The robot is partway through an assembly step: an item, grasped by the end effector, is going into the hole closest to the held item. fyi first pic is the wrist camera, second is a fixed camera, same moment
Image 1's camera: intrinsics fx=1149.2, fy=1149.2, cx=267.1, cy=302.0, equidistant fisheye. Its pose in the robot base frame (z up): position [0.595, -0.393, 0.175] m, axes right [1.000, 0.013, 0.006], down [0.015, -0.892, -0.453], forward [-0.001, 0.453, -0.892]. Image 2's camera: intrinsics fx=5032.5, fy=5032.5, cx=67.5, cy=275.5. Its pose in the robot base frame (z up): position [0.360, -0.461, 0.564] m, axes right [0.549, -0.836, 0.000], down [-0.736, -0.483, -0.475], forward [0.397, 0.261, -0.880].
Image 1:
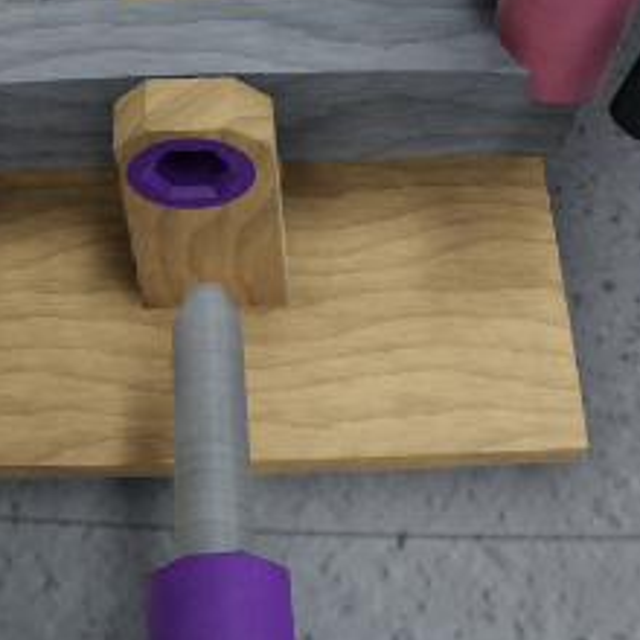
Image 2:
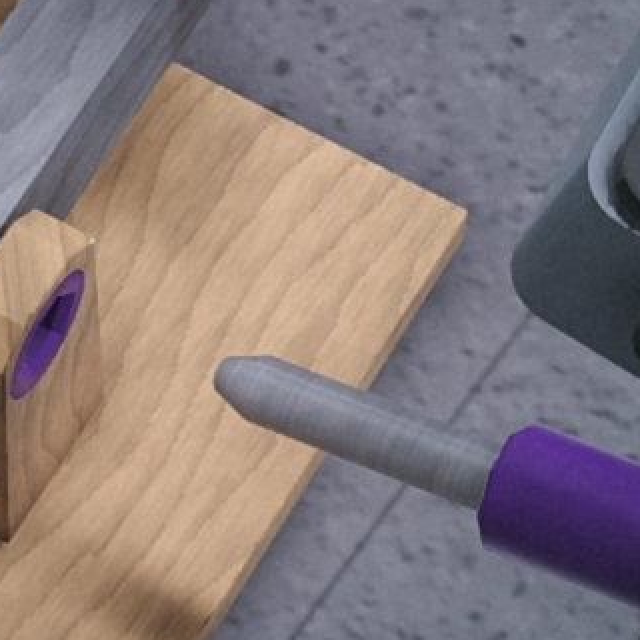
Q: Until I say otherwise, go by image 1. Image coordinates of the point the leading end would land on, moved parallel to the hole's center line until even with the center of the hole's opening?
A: (205, 138)

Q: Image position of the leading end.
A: (206, 292)

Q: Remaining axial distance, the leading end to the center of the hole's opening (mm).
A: 21.7 mm

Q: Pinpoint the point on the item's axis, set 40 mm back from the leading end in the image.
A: (219, 615)

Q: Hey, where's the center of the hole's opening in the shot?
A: (191, 173)

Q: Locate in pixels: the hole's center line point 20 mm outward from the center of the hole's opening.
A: (191, 309)

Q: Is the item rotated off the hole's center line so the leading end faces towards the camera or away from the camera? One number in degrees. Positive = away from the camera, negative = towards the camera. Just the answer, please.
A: 11

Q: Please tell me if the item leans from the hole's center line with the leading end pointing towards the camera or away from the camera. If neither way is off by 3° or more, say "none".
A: away

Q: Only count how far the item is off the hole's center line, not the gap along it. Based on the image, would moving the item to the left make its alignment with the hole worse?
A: No

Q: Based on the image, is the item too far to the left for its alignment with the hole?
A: No

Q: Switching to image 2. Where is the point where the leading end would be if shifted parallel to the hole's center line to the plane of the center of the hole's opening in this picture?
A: (55, 286)

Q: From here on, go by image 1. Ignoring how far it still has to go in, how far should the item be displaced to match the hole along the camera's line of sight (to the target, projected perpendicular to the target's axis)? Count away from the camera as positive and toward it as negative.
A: +8.1 mm

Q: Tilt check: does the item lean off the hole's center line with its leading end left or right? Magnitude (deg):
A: left, 1°

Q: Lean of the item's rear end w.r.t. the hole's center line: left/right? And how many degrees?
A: right, 1°

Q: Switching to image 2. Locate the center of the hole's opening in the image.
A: (45, 333)

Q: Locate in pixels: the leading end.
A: (220, 373)
